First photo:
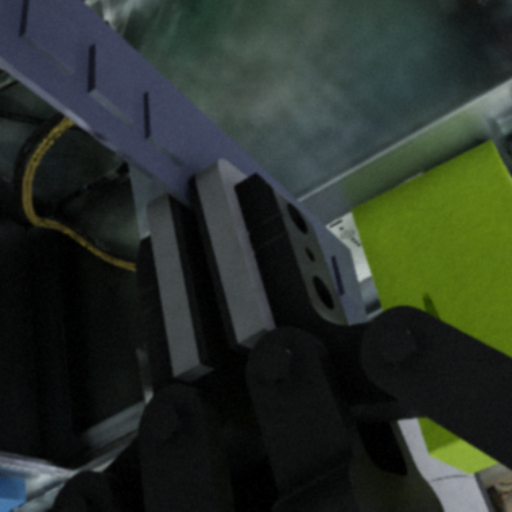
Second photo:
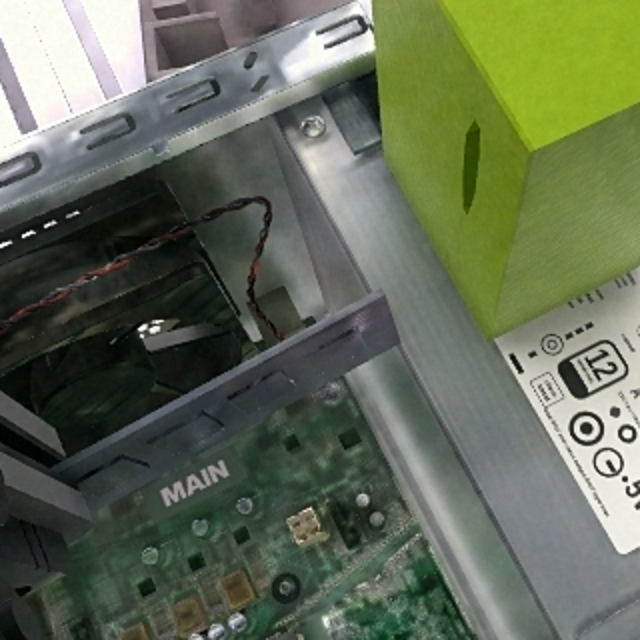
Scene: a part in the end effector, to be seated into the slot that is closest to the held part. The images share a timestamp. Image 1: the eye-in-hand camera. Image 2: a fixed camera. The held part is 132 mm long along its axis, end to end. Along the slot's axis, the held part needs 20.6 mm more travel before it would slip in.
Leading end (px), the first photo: (359, 294)
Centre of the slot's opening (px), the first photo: (440, 339)
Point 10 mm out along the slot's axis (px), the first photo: (428, 329)
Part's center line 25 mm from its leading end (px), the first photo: (312, 254)
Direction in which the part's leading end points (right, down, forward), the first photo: [0.43, 0.50, 0.75]
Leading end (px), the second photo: (392, 317)
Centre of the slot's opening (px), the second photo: (470, 171)
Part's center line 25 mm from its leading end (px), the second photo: (258, 390)
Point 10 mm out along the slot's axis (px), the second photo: (414, 196)
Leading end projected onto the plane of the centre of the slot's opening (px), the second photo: (500, 265)
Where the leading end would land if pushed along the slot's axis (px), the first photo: (388, 318)

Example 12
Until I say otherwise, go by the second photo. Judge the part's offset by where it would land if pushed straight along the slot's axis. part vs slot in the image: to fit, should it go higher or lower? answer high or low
high

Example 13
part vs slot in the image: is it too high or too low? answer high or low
low

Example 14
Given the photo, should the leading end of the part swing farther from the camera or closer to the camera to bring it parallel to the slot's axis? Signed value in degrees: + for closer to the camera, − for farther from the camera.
-4

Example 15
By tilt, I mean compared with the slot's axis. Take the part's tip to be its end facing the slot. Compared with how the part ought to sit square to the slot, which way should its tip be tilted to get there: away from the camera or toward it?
Away from the camera

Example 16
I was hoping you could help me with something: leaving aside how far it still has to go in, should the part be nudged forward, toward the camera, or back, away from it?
forward

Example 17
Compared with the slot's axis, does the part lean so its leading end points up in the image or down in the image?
Up

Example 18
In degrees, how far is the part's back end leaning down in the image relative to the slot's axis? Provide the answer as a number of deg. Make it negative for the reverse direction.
3

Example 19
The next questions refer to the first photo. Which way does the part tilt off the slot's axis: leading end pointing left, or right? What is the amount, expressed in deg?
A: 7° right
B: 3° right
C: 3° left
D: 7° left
B
